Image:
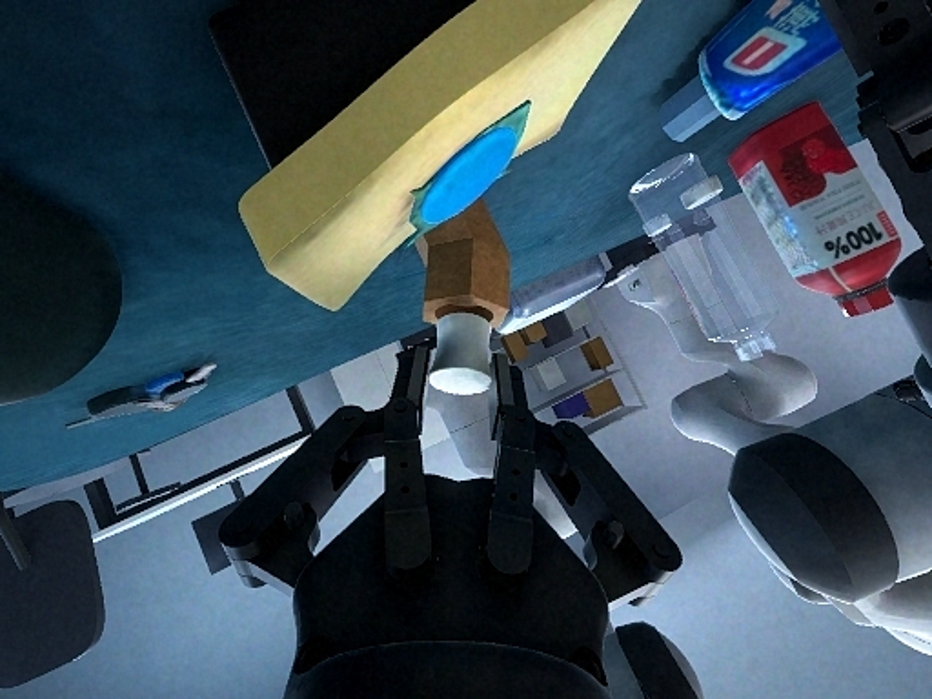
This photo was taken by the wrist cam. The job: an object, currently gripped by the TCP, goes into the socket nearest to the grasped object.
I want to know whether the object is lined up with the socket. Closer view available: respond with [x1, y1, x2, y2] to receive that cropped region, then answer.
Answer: [330, 240, 520, 430]
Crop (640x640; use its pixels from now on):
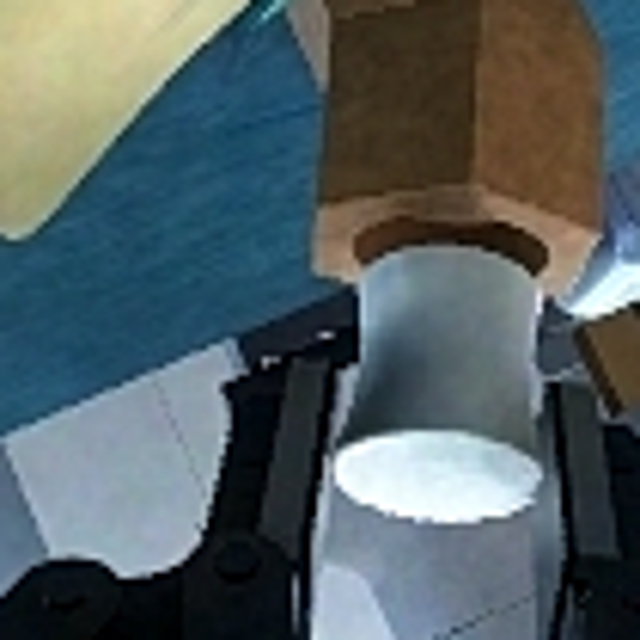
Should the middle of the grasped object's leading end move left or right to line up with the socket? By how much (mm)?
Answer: left, 0.3 mm
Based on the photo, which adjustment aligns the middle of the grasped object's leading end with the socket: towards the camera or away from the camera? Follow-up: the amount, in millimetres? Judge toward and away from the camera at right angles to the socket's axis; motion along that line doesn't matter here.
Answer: Unclear from this view: probably between 1.0 mm away and 12.0 mm away. A closer look or another angle would help.
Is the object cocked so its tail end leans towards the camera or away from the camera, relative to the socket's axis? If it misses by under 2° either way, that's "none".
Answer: towards
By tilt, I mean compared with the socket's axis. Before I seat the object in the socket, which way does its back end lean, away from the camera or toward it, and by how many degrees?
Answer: Toward the camera, by 10.4 degrees.
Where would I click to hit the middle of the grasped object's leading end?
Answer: (450, 296)
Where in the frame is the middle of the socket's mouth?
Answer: (450, 255)
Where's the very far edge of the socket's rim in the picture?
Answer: (448, 292)
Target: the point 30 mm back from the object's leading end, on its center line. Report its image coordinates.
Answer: (438, 475)
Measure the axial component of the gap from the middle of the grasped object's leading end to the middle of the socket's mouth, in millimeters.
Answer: 9.1 mm
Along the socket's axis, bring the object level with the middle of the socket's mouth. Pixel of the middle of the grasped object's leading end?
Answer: (452, 242)
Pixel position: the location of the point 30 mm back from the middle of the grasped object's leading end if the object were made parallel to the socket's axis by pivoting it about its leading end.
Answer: (439, 487)
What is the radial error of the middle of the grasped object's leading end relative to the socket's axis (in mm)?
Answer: 5.2 mm
